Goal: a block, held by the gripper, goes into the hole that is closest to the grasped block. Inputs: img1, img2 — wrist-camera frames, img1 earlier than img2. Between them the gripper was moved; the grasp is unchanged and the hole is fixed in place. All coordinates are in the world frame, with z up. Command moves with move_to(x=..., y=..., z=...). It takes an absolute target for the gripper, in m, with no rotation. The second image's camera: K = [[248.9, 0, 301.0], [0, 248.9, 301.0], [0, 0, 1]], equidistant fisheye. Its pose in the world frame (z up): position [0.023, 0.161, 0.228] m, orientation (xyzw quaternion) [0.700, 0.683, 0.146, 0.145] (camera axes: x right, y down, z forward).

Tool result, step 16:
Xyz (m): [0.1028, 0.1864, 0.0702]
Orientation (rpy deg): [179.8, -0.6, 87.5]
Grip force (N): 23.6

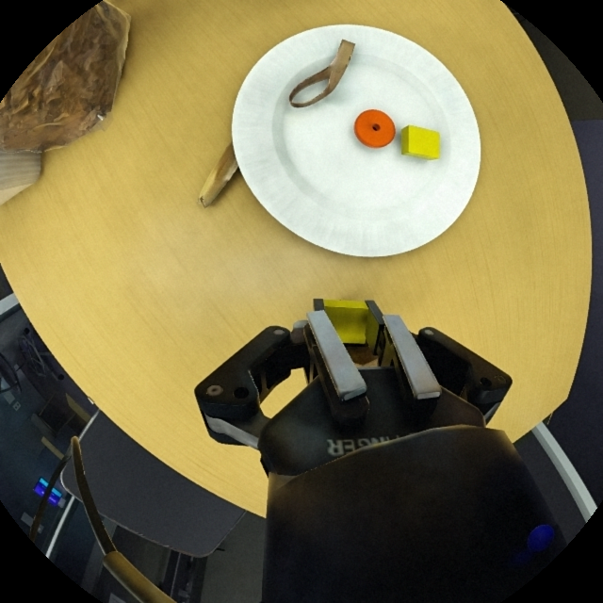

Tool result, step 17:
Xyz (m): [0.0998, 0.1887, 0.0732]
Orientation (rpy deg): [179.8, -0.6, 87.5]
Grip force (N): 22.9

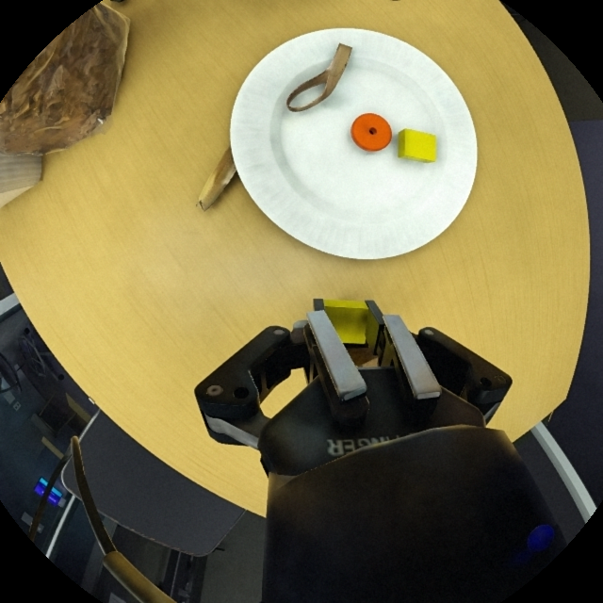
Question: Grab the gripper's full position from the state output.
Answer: [0.0998, 0.1887, 0.0732]
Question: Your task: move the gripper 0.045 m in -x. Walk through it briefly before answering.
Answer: Now at [0.0998, 0.1887, 0.0732]
Move by [-0.0450, 0.0000, 0.0000]
x: 0.0998 - 0.0450 = 0.0548
y: 0.1887 + 0.0000 = 0.1887
z: 0.0732 + 0.0000 = 0.0732
=> move_to(x=0.0548, y=0.1887, z=0.0732)
